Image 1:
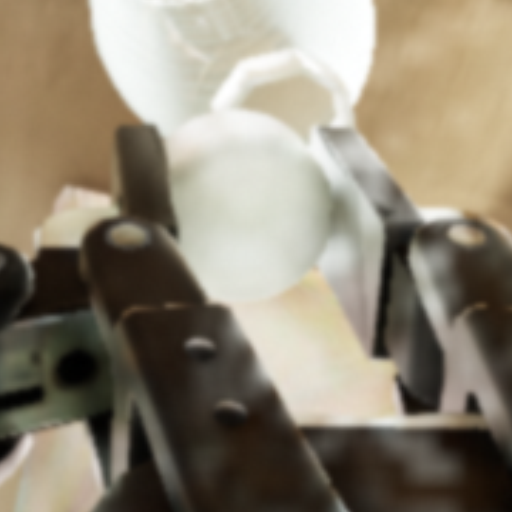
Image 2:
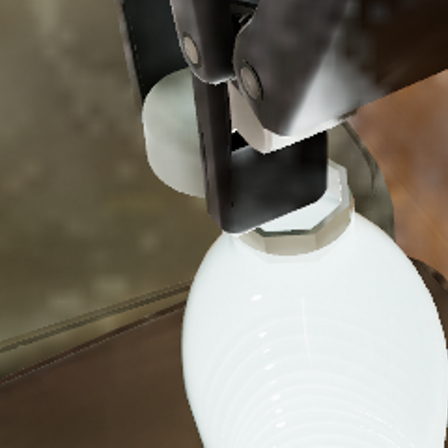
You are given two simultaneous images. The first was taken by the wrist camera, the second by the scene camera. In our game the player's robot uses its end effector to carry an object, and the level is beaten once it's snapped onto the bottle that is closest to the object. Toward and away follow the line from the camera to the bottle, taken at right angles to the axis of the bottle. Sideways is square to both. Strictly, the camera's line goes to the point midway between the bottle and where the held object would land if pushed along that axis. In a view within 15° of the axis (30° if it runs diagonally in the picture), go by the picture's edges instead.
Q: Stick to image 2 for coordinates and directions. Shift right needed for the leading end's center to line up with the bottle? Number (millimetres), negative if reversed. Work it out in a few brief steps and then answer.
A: Leading end at (221, 147), bottle at (286, 190)
Gap along the axis ≈ 7.7 mm
Pushed straight on, it lands at (226, 174)
Its miss has a component of 56.6 px left
Scale that way ≈ 5.06 px/mm
Offset = 56.6 / 5.06 = 11.2 mm
So: 11.2
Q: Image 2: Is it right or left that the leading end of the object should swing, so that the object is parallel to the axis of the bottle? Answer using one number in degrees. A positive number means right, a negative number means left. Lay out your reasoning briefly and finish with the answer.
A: Leading end at (221, 147)
10 mm back along its center line: (219, 108)
If it were straight, that would be at (213, 110)
The difference has a component of 5.9 px right
At about 5.27 px/mm, that's 5.9 / 5.27 = 1.1 mm
Its back end leans asin(1.1 / 10) = 6° that way, so its leading end points left
So: 6
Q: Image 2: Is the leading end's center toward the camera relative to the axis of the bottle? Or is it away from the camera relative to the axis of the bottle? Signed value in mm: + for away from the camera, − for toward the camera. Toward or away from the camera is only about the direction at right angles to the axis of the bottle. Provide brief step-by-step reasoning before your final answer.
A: Image 2: leading end at (221, 147), bottle at (286, 190)
Image 1: leading end at (230, 191), bottle at (288, 131)
Let g be the gap along the axis, d the offset away from image 2's camera, and s the offset to the right in image 2
s ≈ -11.2 mm
In image 2 it looks 10.0 mm out along the axis: 0.69 g + 0.73 d + 0.03 s = 10.0
In image 1 it looks 5.2 mm out along the axis: 0.49 g - 0.68 d - 0.55 s = 5.2
Solving: g = 7.7 mm, d = 6.9 mm
So: 6.9
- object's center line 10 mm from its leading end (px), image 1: (242, 216)
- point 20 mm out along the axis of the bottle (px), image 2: (276, 115)
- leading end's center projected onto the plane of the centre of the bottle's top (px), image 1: (223, 169)
